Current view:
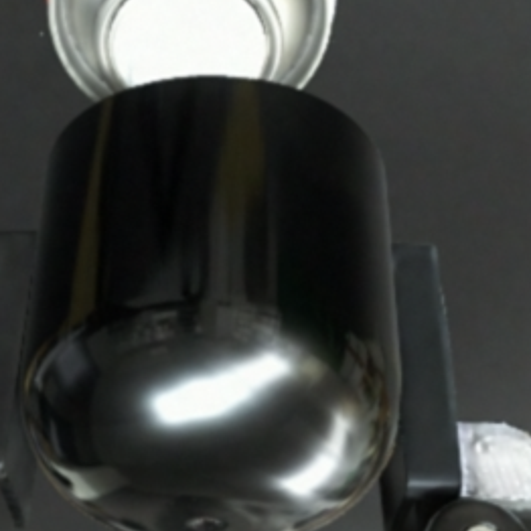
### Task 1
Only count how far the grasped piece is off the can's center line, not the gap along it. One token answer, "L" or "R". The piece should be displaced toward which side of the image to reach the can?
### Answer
L
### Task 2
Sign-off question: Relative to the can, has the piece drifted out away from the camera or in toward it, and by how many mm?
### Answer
Out away from the camera, 10.6 mm
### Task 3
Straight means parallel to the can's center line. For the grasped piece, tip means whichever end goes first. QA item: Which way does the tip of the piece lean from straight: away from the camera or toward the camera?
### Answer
The tip leans 14° toward the camera.
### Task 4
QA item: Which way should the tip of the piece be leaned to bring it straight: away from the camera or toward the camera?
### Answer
The tip should be leaned 14° away from the camera.
